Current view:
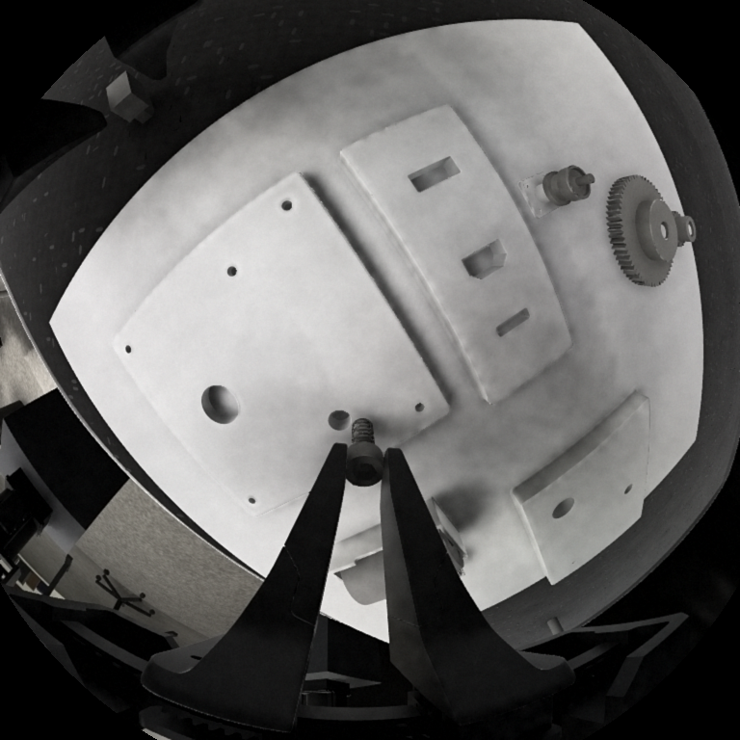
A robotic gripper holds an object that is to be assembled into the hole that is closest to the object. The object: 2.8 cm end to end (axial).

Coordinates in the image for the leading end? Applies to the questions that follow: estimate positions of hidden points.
(362, 426)

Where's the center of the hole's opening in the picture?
(339, 420)

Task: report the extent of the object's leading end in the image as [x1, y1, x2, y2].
[351, 417, 372, 435]

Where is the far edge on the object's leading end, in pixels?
(362, 435)

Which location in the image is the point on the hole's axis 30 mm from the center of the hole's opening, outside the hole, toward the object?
(337, 465)

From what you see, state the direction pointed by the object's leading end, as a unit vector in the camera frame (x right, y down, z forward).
[-0.05, -0.33, 0.94]

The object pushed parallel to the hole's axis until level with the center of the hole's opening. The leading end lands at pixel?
(362, 423)

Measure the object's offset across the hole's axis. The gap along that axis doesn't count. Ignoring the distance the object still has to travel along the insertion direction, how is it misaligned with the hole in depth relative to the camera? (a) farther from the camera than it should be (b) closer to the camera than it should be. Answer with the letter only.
a

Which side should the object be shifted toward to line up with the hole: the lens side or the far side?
the lens side

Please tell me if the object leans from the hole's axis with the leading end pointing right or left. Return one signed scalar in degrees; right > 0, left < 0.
+1
